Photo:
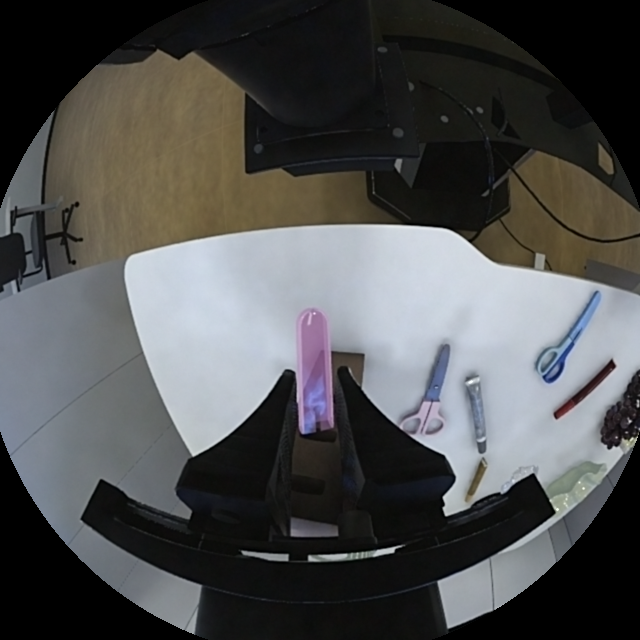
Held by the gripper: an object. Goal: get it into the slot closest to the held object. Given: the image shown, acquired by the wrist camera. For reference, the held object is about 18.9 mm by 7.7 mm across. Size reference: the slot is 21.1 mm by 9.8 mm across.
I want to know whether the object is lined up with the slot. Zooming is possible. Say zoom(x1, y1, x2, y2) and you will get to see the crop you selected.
zoom(240, 310, 410, 480)
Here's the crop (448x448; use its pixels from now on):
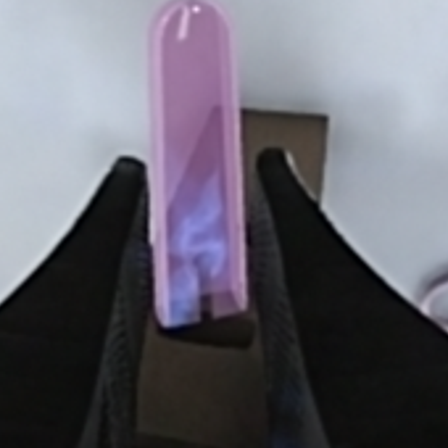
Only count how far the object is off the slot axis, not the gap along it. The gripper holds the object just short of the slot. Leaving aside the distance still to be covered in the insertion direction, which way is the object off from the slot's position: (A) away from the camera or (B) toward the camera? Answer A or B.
A
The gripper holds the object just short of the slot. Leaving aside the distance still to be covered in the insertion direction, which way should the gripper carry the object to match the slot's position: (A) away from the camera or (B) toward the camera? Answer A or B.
B
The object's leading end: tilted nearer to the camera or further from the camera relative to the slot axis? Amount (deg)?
nearer, 1°
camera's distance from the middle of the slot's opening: 13.8 cm
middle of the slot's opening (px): (206, 328)
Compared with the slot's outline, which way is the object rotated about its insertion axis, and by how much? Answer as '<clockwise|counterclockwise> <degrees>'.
counterclockwise 28
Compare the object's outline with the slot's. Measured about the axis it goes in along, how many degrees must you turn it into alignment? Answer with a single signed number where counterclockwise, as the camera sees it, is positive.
-28 degrees
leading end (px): (201, 307)
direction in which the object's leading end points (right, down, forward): [0.02, 0.94, 0.34]
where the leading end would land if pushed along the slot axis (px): (202, 322)
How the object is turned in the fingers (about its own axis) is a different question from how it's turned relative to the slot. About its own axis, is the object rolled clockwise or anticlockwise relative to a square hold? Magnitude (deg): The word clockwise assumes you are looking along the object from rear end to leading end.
anticlockwise, 15°
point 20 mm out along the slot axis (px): (204, 263)
